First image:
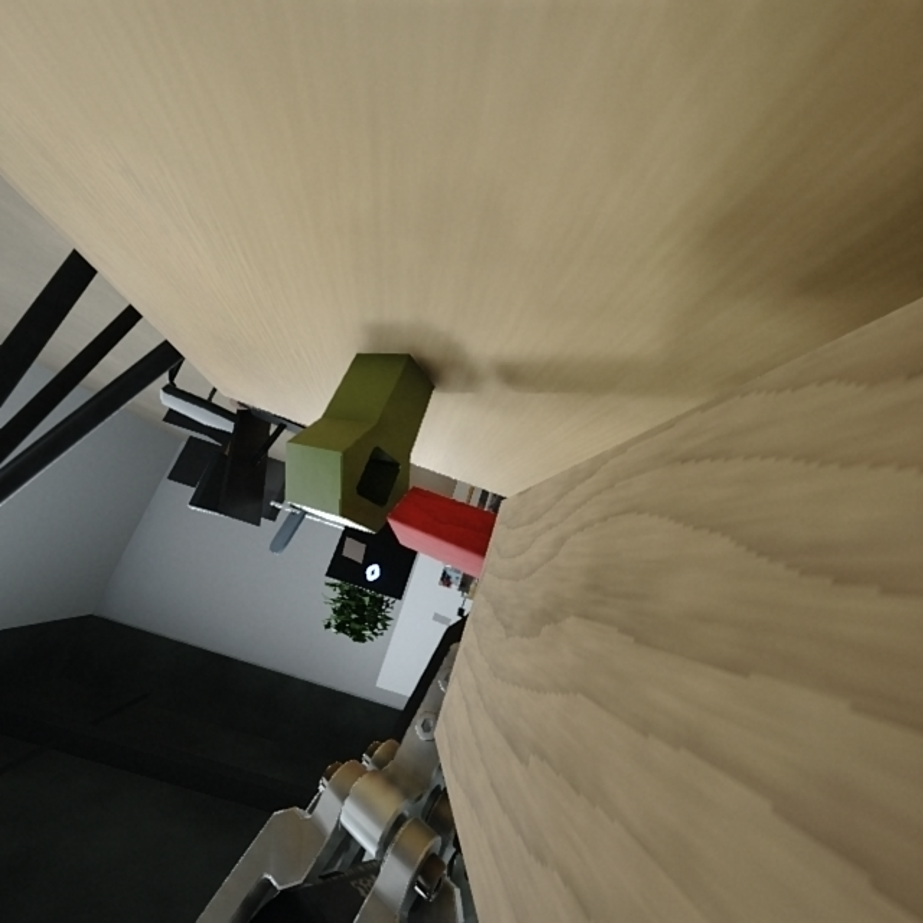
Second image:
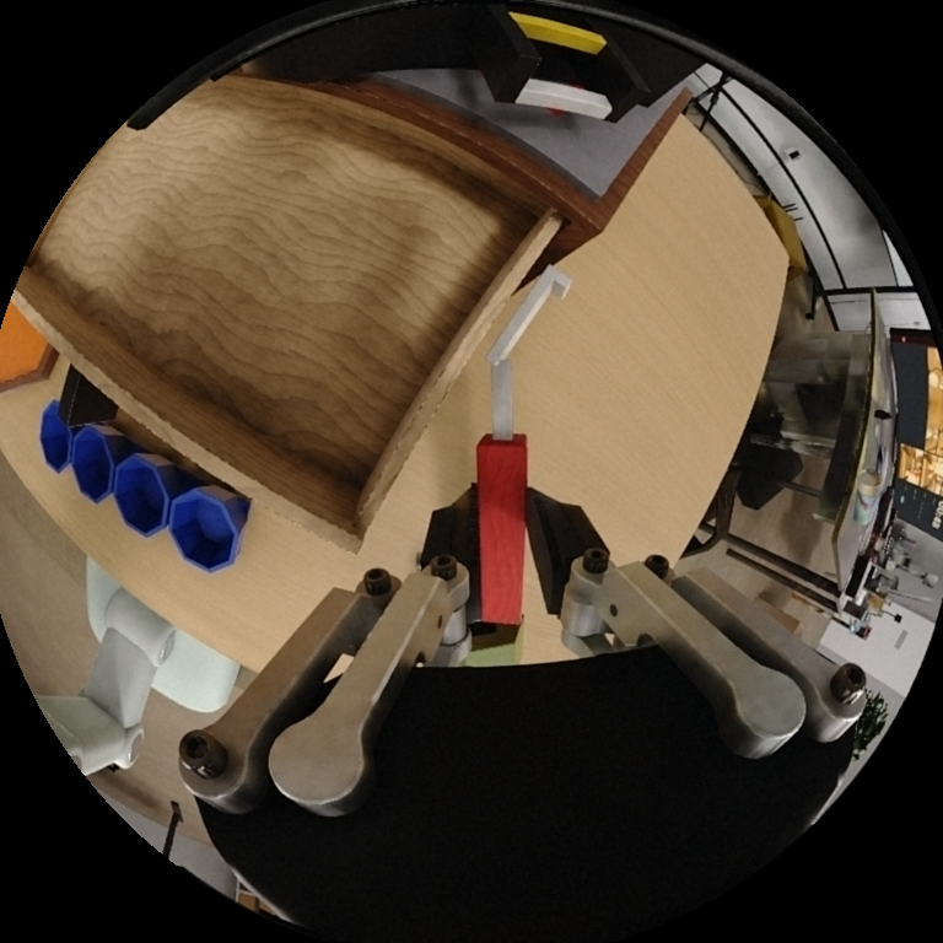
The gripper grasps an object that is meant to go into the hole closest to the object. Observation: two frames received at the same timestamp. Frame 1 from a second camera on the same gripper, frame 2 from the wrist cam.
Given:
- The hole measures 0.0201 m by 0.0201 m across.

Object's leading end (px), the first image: (405, 514)
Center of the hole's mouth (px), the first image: (379, 477)
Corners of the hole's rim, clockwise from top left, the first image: (375, 444), (401, 464), (384, 509), (354, 492)
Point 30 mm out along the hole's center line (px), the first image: (443, 491)
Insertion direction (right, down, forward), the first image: [-0.87, -0.15, 0.47]
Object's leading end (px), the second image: (502, 612)
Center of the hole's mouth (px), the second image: (480, 622)
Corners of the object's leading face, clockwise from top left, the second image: (486, 598), (523, 600), (520, 626), (480, 623)
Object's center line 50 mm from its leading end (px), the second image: (503, 517)
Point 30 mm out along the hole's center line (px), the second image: (478, 572)
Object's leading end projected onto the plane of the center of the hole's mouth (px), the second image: (502, 631)
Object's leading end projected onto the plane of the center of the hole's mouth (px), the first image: (382, 507)
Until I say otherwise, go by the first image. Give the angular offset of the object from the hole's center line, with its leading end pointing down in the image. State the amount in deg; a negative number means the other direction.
-5
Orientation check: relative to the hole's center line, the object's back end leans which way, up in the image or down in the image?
Down
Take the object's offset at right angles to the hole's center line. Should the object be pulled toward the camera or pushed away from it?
pulled
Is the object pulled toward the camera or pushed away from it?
pushed
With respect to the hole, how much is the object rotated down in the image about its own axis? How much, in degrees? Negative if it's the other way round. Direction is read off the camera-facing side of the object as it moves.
-22
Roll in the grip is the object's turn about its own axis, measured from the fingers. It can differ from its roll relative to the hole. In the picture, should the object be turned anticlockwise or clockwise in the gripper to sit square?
anticlockwise
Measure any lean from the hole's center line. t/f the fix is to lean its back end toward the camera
false
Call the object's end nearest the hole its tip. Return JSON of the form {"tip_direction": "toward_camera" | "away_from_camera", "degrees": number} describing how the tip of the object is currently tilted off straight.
{"tip_direction": "away_from_camera", "degrees": 2}
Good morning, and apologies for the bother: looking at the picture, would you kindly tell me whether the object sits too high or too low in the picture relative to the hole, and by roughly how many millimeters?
Too low, by 11.5 mm
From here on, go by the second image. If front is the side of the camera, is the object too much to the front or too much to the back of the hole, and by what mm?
Too much to the front, 7.5 mm.
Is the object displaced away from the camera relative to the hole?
No
